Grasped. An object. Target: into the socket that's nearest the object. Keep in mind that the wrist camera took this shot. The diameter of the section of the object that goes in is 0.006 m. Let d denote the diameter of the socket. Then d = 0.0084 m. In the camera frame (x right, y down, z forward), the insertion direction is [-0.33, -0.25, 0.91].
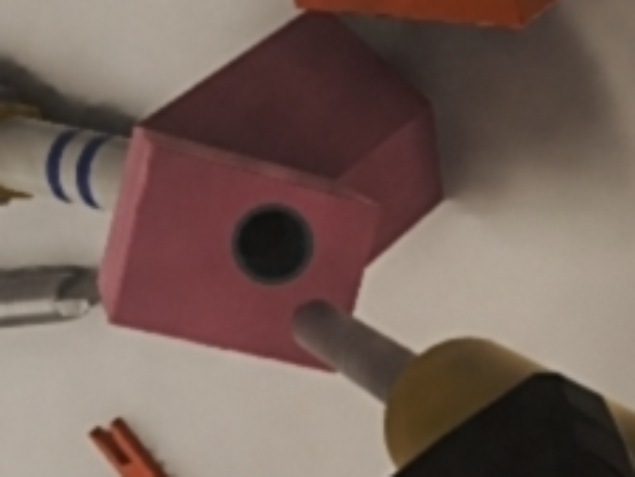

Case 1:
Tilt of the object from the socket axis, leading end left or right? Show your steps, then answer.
Leading end at (302, 316)
50 mm back along its center line: (457, 415)
If it were straight, that would be at (395, 419)
The difference has a component of 63.6 px right
At about 10.91 px/mm, that's 63.6 / 10.91 = 5.8 mm
Its tail end leans asin(5.8 / 50) = 7° that way, so its leading end points left
Answer: left

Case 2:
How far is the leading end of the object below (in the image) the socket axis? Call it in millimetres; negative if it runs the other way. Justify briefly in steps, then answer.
Leading end at (302, 316), socket at (272, 244)
Gap along the axis ≈ 9.3 mm
Pushed straight in, it lands at (289, 302)
Its miss has a component of 58.7 px down in the image
Scale that way ≈ 8.04 px/mm
Offset = 58.7 / 8.04 = 7.3 mm
Answer: 7.3

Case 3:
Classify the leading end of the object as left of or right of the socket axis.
right
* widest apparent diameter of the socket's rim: 70 px
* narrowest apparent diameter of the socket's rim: 68 px
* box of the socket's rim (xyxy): [238, 210, 307, 278]
